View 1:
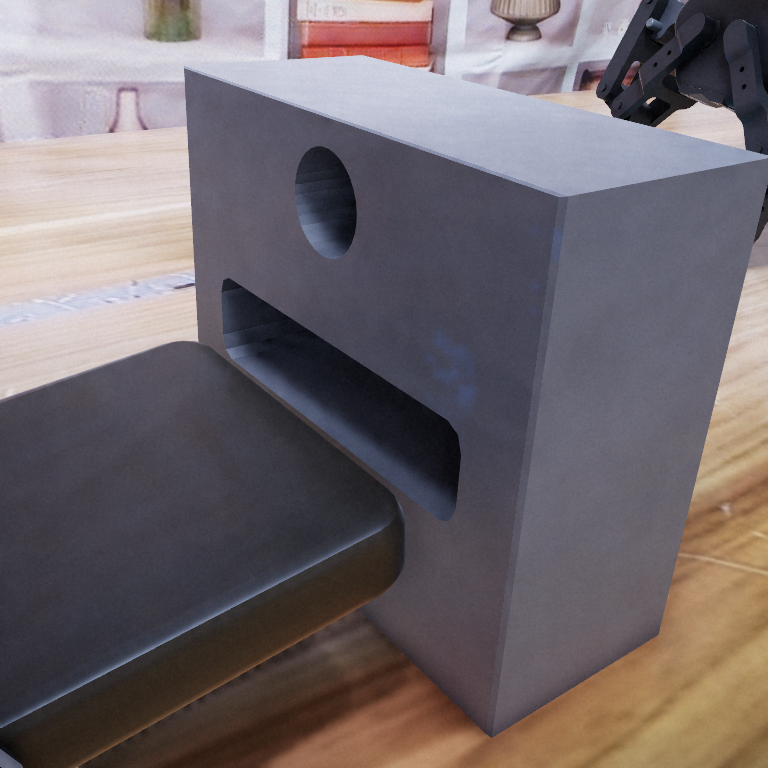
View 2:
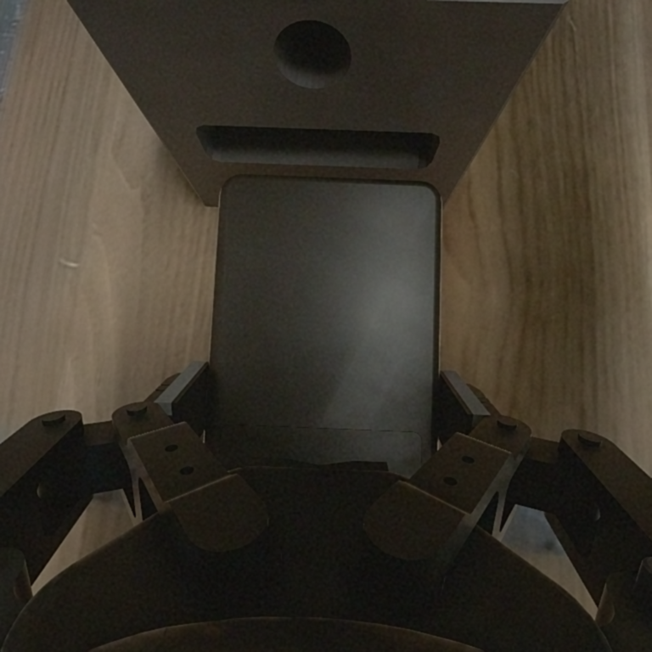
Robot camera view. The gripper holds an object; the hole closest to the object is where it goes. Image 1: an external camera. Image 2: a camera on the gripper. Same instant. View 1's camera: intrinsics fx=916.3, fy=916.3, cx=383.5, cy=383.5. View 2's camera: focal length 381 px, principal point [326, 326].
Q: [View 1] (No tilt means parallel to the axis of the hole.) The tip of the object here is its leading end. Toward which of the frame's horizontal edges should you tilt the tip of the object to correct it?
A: Toward the bottom edge
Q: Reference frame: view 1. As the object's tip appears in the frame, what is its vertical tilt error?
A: Tip tilted up
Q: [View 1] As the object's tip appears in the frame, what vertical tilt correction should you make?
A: Tip tilted down
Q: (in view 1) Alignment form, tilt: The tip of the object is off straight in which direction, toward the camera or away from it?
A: The tip is off straight by 3° toward the camera.
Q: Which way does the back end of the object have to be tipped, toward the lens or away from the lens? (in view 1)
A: Toward the lens
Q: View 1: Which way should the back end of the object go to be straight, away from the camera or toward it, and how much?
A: Toward the camera, 3 degrees.
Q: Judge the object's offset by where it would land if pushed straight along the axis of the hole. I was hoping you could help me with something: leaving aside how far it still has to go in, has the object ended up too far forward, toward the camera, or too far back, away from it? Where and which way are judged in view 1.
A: forward
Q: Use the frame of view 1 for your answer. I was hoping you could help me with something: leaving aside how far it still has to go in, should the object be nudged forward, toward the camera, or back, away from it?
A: back
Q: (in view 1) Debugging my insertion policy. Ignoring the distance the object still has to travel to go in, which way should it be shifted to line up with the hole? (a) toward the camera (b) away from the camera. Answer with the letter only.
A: b
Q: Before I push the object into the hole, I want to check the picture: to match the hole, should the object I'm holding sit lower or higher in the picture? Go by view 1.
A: higher
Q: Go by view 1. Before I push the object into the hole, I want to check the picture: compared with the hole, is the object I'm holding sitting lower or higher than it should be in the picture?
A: lower
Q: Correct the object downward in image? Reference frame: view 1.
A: No
